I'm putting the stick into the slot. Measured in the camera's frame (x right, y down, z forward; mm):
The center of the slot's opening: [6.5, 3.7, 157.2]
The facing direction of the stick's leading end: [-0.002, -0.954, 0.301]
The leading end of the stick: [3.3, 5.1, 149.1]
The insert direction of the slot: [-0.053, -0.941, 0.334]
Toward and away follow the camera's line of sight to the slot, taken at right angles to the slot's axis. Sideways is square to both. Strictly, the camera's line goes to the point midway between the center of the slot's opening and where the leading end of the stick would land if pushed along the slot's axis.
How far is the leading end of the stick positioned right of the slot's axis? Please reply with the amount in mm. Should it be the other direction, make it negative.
-3

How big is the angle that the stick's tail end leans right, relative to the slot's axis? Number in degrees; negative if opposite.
-3.0

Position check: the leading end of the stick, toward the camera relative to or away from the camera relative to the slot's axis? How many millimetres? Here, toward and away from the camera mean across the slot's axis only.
7 mm toward

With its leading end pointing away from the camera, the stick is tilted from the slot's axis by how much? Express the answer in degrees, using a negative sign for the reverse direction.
-1.9
